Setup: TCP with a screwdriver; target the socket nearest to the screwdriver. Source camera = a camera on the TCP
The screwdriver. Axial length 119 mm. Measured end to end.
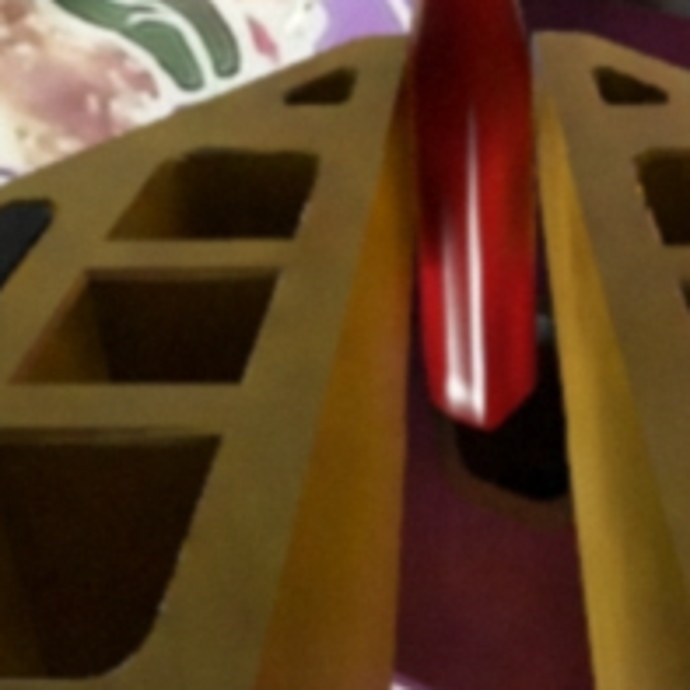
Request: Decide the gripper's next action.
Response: Tilt the screwdriver's tail end 6° nearer to the camera, pivoting on its leading end. Shift the screwdriver 4.4 mm to the right and 3.1 mm further from the camera. Then push it straight in.
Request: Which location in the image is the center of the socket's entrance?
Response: [527, 397]
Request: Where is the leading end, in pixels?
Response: [480, 387]
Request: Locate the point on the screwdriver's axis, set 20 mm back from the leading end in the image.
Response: [473, 211]
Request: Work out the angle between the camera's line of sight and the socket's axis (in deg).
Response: 30
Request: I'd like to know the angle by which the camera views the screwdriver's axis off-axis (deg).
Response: 36
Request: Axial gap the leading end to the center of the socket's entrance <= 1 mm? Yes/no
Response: No
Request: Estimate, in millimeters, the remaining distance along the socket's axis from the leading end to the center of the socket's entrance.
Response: 7.0 mm
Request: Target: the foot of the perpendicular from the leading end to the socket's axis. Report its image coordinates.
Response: [525, 348]
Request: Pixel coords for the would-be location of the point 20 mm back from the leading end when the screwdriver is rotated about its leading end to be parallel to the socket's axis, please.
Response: [468, 232]
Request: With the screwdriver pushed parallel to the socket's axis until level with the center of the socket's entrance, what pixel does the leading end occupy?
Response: [484, 436]
